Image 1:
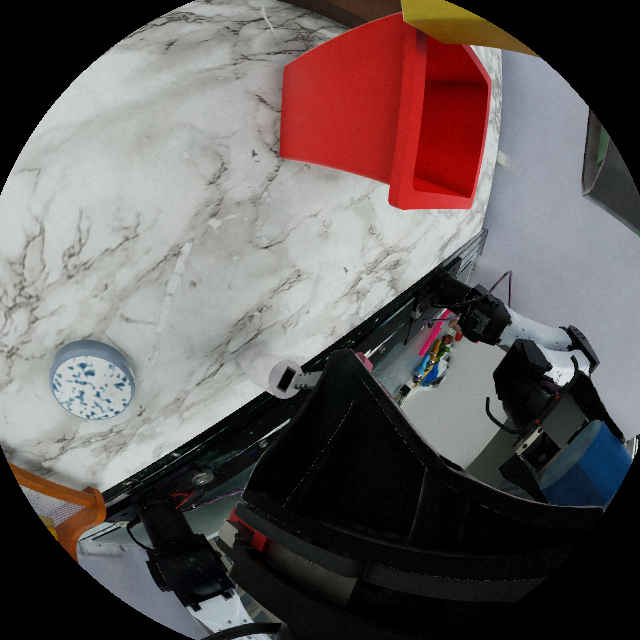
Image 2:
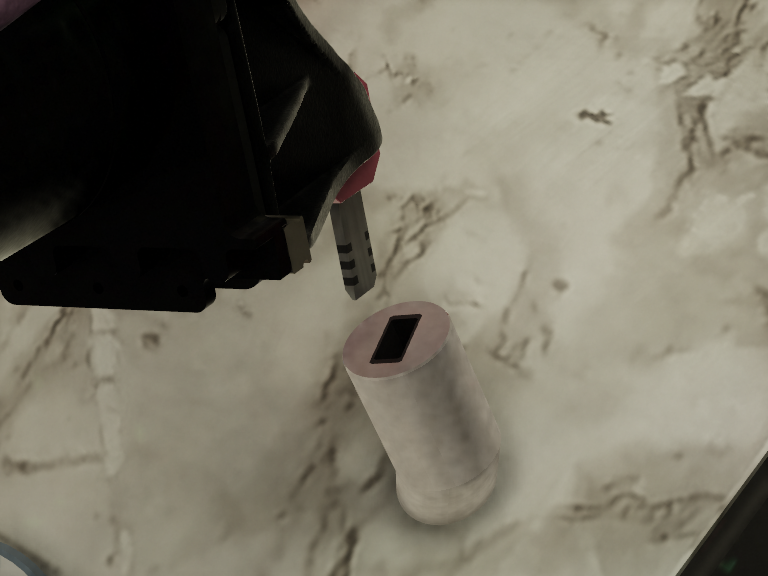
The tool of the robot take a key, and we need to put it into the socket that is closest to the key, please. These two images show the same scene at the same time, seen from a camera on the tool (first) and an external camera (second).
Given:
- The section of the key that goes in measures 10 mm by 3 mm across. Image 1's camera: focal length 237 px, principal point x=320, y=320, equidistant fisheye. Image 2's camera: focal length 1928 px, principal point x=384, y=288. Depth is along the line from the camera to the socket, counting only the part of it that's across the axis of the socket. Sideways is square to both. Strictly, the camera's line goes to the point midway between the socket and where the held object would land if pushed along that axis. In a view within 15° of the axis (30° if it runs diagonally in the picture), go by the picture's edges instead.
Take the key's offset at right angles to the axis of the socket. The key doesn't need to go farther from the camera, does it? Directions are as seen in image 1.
Yes, it does.
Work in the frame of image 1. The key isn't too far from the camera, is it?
No, it isn't.
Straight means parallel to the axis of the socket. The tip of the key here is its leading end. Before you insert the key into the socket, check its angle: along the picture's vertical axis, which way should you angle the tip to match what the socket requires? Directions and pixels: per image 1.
Up
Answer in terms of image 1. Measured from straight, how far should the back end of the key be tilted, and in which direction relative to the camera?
6°, toward the camera
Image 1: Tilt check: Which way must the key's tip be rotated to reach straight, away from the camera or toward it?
The tip must be rotated 6° away from the camera.
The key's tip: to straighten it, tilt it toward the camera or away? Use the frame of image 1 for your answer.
Away, by 6°.
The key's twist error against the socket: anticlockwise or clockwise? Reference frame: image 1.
The twist error is clockwise.
